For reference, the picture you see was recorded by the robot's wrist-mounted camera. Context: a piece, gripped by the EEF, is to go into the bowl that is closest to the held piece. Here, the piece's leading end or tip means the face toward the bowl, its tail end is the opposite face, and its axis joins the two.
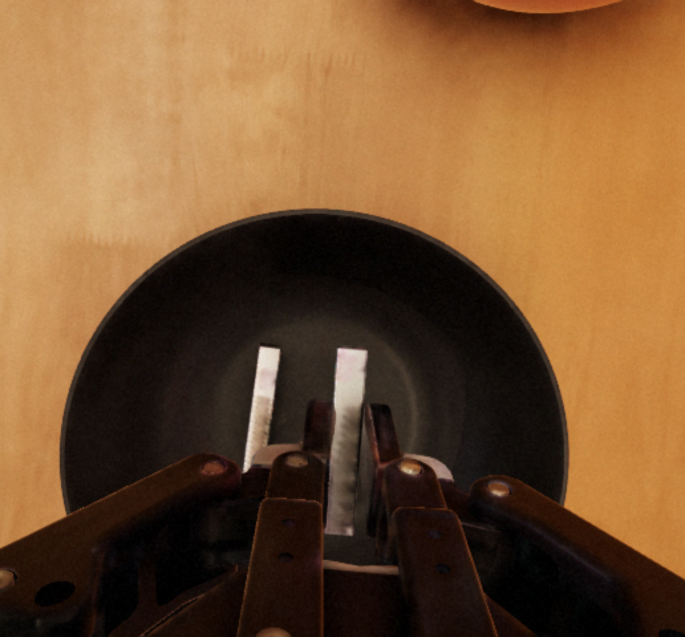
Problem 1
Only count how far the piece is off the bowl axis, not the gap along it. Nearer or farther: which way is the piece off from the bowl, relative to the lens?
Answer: Nearer

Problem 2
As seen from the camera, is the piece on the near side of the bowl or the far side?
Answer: near

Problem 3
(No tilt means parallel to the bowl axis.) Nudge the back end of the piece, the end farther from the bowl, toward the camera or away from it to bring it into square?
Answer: Away from it

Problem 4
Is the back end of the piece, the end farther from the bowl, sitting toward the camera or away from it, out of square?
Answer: Toward the camera

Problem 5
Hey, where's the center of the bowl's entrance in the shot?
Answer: [316, 466]

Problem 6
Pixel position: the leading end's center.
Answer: [344, 433]

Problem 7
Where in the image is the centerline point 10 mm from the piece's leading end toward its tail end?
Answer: [345, 440]

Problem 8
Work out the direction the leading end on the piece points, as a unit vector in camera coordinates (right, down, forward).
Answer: [0.01, -0.02, 1.00]

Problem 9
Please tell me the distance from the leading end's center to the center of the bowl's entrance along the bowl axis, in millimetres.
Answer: 5.8 mm

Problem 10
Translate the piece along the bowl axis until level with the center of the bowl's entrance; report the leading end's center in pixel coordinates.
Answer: [343, 428]
